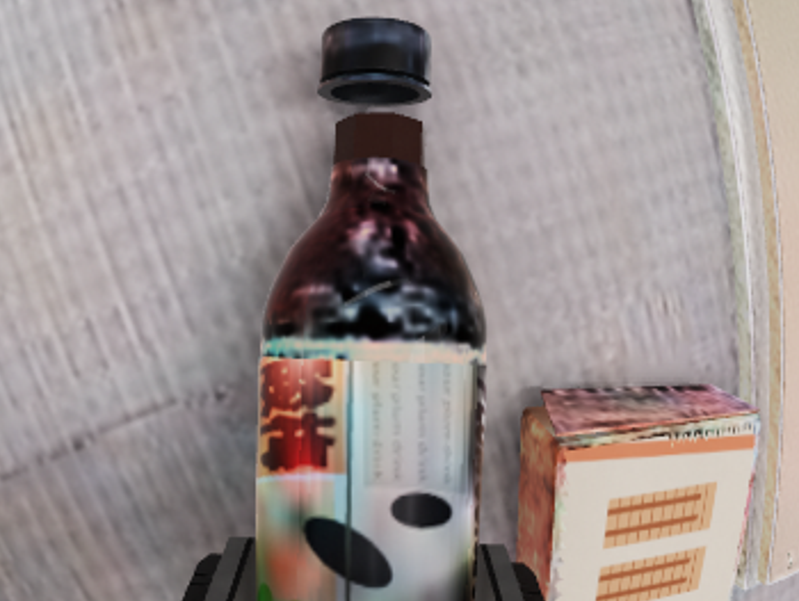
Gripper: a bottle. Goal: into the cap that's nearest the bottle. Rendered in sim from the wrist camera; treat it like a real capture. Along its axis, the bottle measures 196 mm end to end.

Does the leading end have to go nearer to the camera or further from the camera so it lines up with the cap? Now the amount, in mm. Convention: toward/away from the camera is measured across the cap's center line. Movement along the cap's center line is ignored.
Hard to tell from this view: probably between 8.0 mm nearer and 4.0 mm further. A closer look or another angle would help.
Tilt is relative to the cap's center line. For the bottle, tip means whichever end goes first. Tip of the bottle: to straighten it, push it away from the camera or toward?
Toward
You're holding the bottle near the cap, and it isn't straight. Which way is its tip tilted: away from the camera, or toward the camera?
away
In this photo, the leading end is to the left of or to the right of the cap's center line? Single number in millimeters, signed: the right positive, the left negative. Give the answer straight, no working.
+2.1
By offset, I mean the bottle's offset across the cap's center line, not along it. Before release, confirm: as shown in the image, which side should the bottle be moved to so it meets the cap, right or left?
Left
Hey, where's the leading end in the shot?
x=381, y=127
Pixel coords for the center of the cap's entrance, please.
x=374, y=93
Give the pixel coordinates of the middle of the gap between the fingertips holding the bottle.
x=365, y=575
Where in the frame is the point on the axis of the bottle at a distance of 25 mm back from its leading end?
x=378, y=213
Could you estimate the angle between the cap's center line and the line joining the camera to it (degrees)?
75.7°
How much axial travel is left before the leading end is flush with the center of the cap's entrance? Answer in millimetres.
8.8 mm
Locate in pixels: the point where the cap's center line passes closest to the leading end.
x=373, y=124
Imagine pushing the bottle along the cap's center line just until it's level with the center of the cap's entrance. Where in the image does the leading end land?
x=382, y=97
